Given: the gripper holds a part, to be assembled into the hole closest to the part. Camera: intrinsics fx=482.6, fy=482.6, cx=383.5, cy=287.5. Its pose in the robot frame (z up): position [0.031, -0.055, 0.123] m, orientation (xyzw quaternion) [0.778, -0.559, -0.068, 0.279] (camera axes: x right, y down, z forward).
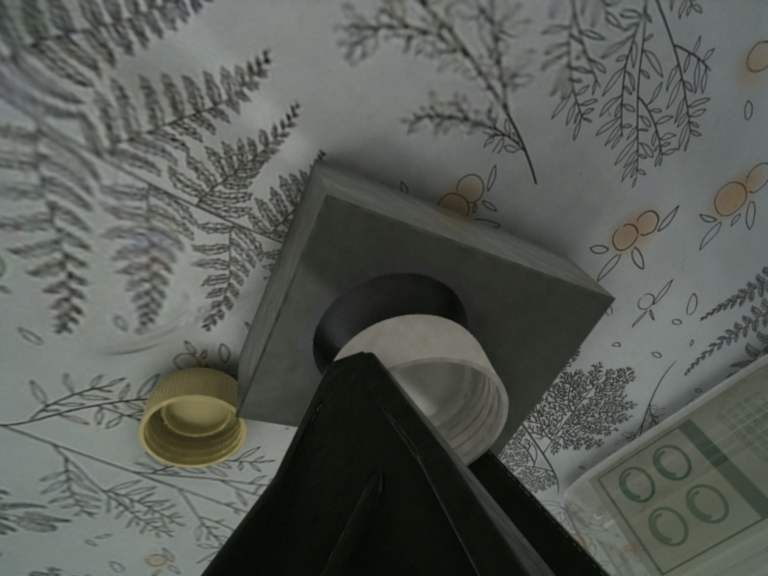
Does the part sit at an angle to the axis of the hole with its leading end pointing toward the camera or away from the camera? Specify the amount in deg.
1 degree toward

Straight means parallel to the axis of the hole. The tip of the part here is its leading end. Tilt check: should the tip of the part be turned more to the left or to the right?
left

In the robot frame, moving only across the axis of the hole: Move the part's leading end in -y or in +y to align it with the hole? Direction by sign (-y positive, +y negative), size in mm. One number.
-3.0

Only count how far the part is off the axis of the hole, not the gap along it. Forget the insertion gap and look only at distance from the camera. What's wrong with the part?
Too far from the camera.

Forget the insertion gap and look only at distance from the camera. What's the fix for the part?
Move it toward the camera.

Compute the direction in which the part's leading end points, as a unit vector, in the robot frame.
[0.03, -0.02, -1.00]

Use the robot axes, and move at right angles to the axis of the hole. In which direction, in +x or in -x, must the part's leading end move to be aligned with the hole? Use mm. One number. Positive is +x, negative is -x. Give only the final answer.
3.7

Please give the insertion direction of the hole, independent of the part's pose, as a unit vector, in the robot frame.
[0.00, 0.00, -1.00]

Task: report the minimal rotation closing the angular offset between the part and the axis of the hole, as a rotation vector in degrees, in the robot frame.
[1, 2, 0]

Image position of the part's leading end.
(405, 376)

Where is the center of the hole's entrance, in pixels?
(392, 341)

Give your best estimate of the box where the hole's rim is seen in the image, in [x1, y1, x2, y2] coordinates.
[313, 272, 467, 400]

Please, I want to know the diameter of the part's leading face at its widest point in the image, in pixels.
158

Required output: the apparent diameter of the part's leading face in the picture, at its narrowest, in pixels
114

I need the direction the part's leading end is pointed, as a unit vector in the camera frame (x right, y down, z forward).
[-0.18, -0.53, 0.83]

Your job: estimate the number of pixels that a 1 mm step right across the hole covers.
3.9

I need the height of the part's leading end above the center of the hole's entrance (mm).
8.6

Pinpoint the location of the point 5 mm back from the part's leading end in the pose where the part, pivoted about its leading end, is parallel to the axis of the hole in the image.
(410, 390)

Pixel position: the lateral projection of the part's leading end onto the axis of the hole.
(400, 363)
